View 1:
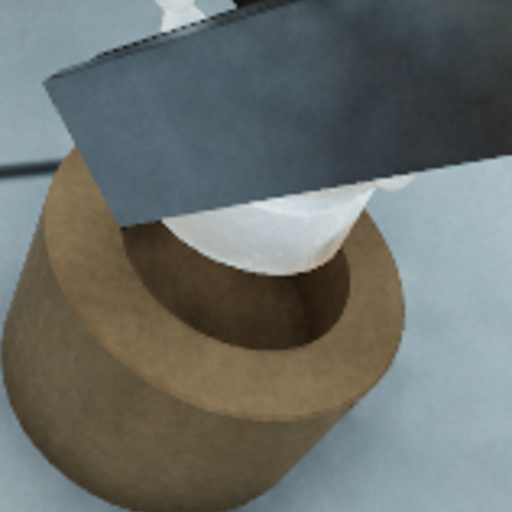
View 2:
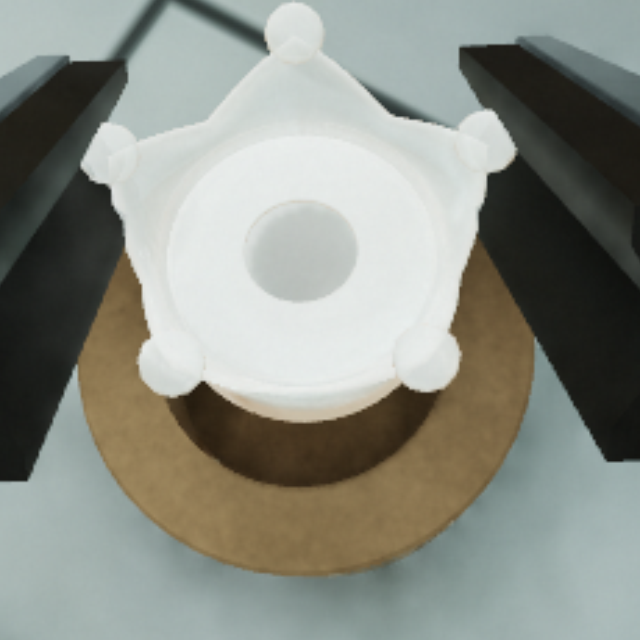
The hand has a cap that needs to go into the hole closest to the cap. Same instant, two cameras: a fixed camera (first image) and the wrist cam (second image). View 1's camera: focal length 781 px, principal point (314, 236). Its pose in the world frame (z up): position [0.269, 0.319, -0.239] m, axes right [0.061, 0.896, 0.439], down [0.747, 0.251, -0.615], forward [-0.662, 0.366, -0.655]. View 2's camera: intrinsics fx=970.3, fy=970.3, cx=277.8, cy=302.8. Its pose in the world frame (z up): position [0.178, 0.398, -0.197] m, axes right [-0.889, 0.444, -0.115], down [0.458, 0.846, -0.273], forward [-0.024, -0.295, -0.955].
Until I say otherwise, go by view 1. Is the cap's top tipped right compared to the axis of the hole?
No
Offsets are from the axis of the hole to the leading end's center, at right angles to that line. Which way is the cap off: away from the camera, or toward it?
away
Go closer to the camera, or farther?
Closer.
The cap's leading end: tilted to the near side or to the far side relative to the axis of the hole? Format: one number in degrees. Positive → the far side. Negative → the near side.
-3.6
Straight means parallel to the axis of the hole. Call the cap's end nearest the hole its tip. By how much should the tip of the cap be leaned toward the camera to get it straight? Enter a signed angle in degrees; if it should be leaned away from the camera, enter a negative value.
-3.6°
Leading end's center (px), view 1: (245, 194)
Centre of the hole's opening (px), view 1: (242, 245)
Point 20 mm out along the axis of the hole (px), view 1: (287, 173)
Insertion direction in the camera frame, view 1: [-0.44, 0.62, 0.65]
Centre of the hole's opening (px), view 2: (299, 337)
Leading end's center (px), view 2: (304, 291)
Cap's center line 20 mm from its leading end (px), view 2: (299, 233)
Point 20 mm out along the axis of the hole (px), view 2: (285, 301)
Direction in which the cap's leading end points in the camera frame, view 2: [0.06, 0.35, 0.93]
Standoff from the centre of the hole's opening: 9.5 mm
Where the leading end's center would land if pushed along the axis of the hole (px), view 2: (309, 309)
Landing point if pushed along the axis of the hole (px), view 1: (226, 227)
